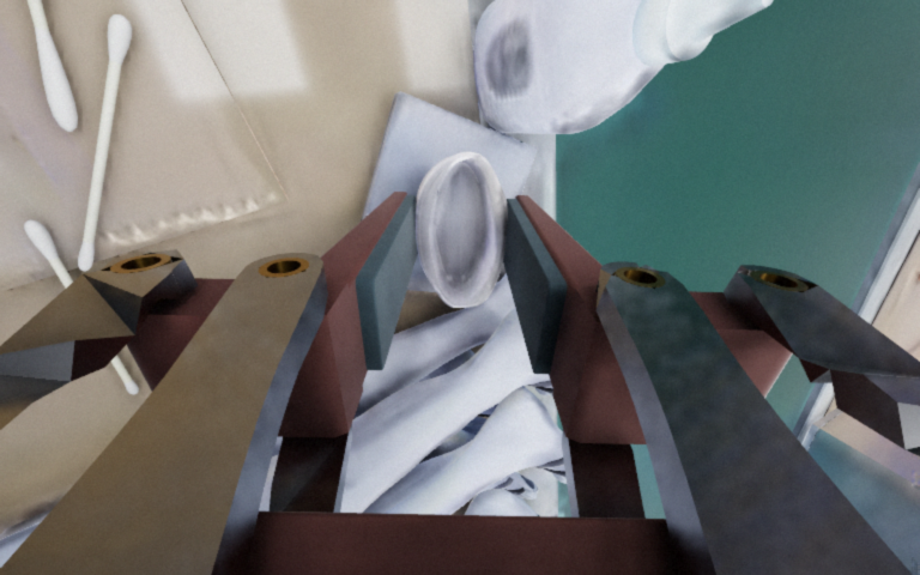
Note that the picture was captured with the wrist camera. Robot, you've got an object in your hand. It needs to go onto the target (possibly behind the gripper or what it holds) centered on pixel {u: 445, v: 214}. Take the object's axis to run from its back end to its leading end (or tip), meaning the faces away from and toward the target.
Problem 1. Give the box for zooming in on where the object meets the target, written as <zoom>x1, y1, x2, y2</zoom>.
<zoom>210, 0, 580, 370</zoom>
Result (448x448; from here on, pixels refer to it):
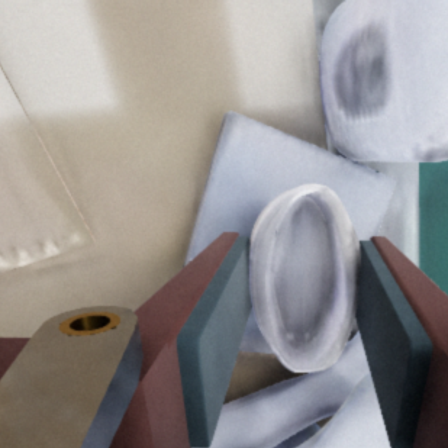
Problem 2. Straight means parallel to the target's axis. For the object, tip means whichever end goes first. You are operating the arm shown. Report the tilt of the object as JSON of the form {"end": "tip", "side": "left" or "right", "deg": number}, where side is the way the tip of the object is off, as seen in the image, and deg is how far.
{"end": "tip", "side": "right", "deg": 12}
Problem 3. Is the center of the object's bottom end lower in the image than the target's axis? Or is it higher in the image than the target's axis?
Higher
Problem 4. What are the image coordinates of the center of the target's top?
(285,260)
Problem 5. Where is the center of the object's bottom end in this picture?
(297,271)
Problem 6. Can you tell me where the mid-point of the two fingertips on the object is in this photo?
(303,275)
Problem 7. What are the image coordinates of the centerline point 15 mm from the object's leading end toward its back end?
(306,286)
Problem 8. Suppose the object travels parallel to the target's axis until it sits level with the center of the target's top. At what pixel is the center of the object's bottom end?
(274,256)
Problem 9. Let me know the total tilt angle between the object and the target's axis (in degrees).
12 deg
